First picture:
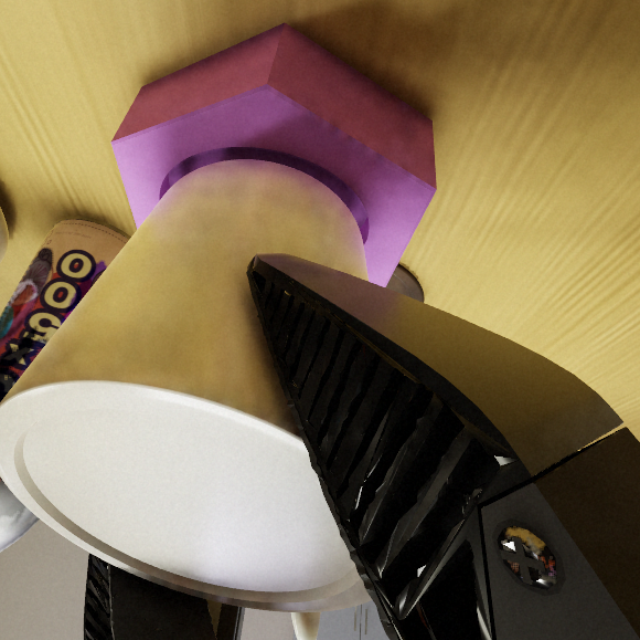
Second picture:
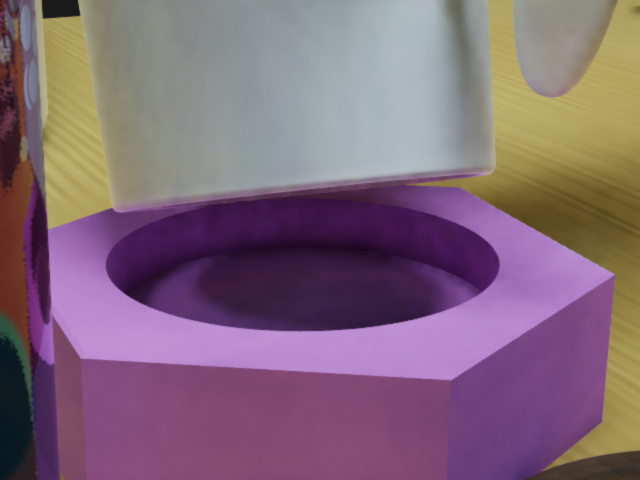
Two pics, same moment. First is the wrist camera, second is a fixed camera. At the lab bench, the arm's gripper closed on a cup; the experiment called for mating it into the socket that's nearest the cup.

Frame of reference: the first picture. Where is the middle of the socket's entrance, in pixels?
(258, 222)

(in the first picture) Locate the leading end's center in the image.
(252, 250)

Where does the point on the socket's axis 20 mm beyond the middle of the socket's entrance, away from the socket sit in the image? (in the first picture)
(248, 265)

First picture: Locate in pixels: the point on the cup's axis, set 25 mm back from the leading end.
(240, 296)

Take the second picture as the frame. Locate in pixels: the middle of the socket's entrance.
(303, 256)

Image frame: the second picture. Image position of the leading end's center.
(305, 195)

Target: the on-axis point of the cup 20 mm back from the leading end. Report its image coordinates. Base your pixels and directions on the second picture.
(295, 96)

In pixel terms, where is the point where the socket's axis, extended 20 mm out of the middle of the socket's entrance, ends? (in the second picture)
(304, 162)

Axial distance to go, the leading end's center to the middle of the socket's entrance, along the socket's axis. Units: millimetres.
13 mm

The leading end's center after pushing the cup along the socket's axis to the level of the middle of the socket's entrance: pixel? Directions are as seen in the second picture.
(304, 256)

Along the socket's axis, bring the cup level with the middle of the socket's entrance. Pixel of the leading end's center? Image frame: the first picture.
(259, 222)

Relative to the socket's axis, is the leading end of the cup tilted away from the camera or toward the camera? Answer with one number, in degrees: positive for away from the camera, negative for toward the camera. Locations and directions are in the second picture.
-18

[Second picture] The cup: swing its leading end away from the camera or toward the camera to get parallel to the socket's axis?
away

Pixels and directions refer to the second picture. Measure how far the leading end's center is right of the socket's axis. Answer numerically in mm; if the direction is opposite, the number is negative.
0

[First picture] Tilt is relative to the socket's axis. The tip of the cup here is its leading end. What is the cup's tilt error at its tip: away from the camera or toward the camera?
The tip is off by 19° away from the camera.

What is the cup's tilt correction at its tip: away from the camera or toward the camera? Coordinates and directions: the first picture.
The tip needs 19° toward the camera.
